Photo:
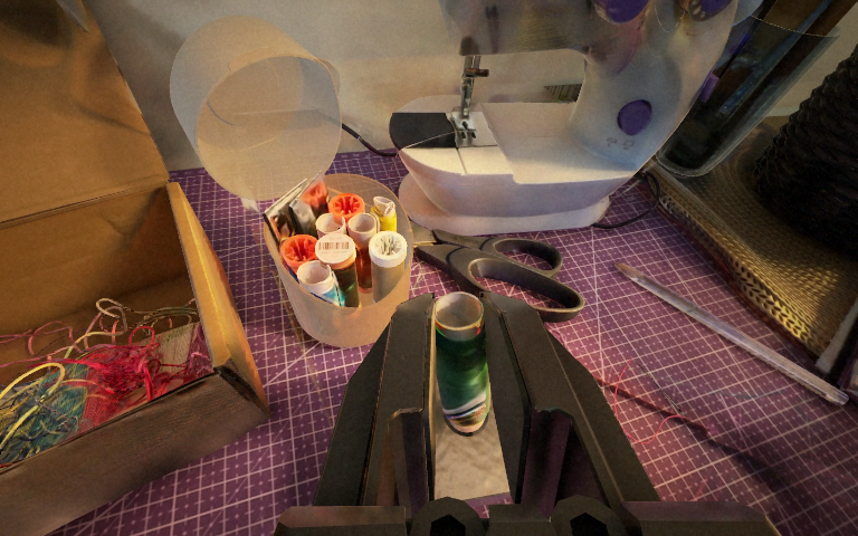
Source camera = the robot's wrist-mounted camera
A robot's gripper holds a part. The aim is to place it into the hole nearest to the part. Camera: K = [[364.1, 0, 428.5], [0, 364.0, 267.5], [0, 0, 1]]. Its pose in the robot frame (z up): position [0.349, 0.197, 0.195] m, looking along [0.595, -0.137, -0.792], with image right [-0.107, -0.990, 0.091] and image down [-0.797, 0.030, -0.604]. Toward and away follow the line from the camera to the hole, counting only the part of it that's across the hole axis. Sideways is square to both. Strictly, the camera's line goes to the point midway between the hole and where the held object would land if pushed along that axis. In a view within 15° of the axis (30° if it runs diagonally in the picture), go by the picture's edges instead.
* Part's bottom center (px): (466, 414)
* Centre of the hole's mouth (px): (465, 411)
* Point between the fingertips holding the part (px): (457, 299)
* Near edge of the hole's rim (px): (453, 431)
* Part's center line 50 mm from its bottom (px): (459, 324)
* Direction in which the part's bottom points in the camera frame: [0.11, 0.75, 0.65]
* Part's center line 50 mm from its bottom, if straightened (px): (500, 358)
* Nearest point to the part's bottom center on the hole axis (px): (470, 403)
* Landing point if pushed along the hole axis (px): (461, 422)

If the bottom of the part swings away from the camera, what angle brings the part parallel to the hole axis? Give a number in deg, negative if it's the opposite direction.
3.5

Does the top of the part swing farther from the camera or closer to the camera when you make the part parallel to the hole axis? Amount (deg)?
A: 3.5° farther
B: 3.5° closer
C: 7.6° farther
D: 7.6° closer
B

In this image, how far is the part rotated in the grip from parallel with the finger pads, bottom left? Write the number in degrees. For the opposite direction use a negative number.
-3.7

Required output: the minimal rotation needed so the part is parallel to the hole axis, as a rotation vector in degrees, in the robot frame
[10, -13, 0]

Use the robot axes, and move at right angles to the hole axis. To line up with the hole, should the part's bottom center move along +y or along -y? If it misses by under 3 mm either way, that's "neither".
neither

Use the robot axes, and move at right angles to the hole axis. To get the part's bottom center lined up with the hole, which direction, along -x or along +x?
+x

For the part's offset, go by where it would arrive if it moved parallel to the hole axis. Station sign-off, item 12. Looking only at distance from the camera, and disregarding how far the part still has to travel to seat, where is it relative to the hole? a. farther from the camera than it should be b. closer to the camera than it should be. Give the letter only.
b

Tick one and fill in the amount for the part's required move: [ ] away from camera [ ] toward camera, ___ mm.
Away from camera, 4.3 mm

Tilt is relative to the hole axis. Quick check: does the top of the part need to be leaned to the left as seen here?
No.

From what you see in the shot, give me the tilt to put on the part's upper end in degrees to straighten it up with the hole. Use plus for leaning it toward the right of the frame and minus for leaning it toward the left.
16.0°
